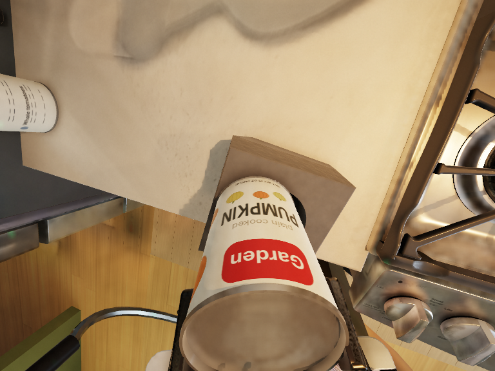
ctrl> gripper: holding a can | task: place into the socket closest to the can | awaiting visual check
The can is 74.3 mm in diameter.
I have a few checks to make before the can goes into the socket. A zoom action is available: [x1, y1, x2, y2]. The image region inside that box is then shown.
[110, 91, 390, 371]
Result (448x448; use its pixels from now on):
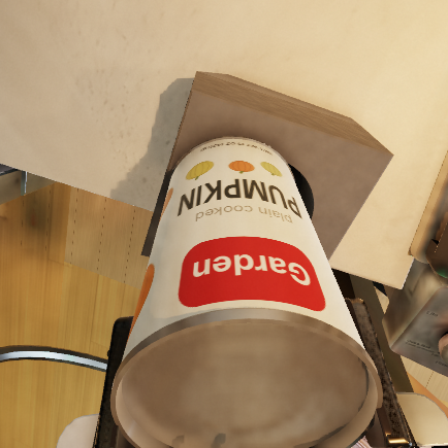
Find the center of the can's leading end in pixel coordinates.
(231, 194)
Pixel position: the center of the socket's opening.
(252, 210)
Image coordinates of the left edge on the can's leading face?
(169, 201)
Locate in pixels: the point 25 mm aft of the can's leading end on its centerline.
(233, 219)
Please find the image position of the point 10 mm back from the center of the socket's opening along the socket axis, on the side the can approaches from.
(253, 220)
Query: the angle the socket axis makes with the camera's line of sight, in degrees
36°
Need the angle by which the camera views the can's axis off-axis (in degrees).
32°
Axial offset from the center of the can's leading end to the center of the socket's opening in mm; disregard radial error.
2.9 mm
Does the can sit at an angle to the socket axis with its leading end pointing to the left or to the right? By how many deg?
0°
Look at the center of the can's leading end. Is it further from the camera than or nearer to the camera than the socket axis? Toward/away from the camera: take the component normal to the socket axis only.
Nearer
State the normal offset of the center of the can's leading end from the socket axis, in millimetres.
19.0 mm
